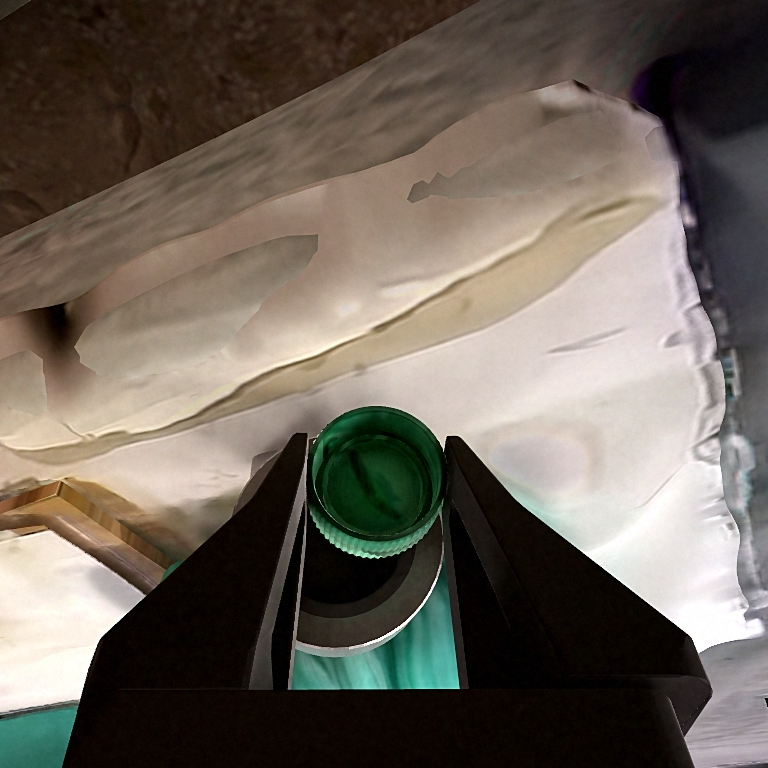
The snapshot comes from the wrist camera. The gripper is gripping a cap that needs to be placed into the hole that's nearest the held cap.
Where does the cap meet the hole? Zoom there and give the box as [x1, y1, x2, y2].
[210, 330, 530, 650]
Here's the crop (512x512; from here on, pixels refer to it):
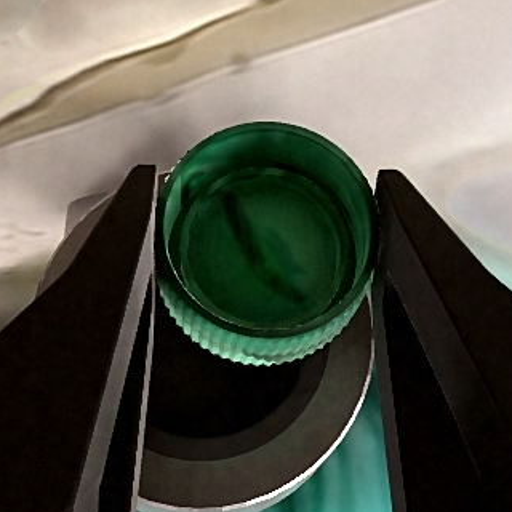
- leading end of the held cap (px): [261, 259]
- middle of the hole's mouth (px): [203, 328]
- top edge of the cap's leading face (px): [262, 159]
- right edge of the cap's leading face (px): [367, 261]
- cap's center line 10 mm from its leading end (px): [265, 240]
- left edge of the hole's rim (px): [96, 326]
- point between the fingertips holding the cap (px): [265, 198]
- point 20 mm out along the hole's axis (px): [204, 296]
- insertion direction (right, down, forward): [-0.06, 0.41, 0.91]
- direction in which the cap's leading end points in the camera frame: [-0.07, 0.41, 0.91]
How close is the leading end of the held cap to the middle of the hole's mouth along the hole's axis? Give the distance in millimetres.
Hard to tell when looking along the axis: probably 6 to 26 mm. A side view would help.
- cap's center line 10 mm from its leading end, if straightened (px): [264, 240]
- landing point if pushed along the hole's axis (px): [257, 282]
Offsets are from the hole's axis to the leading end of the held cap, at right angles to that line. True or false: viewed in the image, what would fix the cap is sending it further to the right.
False
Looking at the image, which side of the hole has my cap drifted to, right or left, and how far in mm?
Right, 8.3 mm
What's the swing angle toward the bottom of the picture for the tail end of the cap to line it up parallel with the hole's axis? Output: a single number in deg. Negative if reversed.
0
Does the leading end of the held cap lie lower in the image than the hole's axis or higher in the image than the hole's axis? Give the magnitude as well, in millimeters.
7.4 mm higher
